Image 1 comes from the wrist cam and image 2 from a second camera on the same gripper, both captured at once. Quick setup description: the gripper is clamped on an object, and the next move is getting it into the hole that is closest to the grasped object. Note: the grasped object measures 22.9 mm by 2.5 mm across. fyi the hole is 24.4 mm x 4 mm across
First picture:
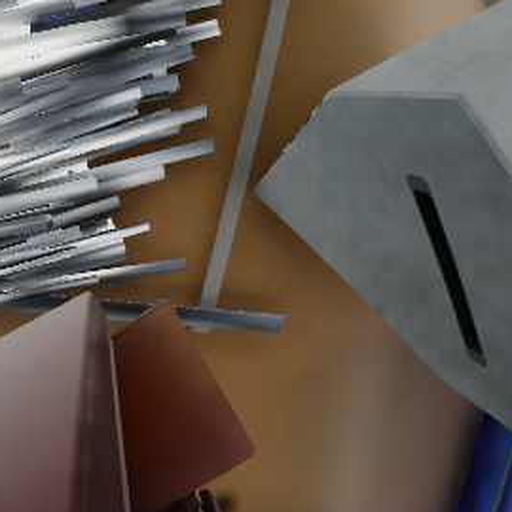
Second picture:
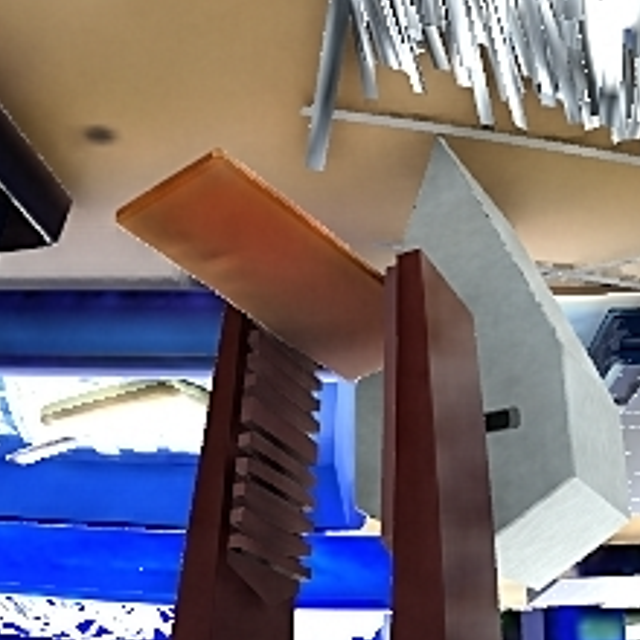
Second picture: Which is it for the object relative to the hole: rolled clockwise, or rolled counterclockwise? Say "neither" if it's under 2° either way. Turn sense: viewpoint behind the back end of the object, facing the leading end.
Counterclockwise

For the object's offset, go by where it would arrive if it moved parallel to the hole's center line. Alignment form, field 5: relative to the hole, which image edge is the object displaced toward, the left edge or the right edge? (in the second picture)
Right edge

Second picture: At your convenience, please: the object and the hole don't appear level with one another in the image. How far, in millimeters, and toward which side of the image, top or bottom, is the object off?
Toward the top, 3.8 mm

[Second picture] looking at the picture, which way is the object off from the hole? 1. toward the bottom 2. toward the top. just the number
2
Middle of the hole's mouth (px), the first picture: (451, 276)
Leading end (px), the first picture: (214, 377)
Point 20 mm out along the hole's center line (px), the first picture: (323, 360)
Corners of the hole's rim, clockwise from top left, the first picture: (411, 188), (429, 193), (483, 356), (466, 346)
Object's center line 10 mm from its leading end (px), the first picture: (144, 420)
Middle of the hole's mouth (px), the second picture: (456, 428)
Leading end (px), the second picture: (402, 356)
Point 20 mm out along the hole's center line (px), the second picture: (414, 400)
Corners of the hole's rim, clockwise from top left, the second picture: (404, 429), (509, 409), (510, 427), (405, 446)
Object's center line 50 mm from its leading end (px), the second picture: (233, 235)
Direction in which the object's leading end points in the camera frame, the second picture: [0.56, 0.35, 0.75]
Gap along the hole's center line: 32.2 mm
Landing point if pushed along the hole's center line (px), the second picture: (471, 408)
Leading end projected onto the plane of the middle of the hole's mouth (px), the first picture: (425, 244)
